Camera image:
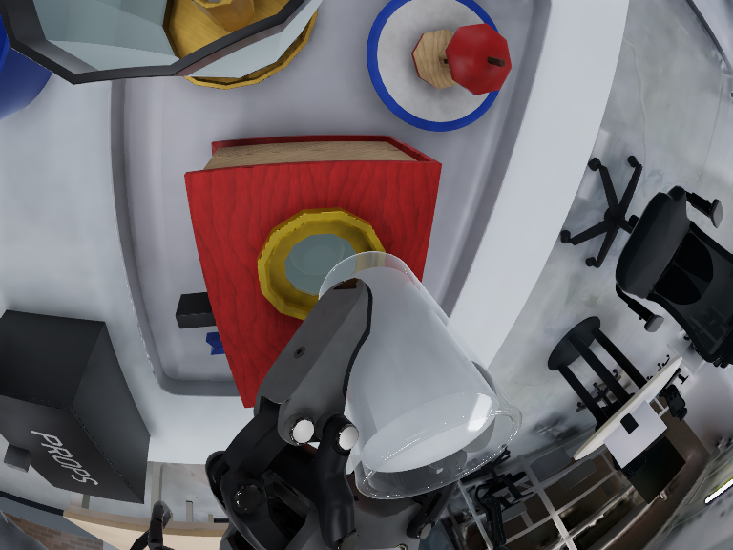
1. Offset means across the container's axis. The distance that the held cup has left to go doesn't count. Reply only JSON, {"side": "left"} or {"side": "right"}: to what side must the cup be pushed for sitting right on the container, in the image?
{"side": "left"}

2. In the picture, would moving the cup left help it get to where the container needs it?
Yes

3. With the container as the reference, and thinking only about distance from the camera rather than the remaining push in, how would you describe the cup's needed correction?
Closer to the camera

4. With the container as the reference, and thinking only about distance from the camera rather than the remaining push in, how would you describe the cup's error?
Further from the camera than the target

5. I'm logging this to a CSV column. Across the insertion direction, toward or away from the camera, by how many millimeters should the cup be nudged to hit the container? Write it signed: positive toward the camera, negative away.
16
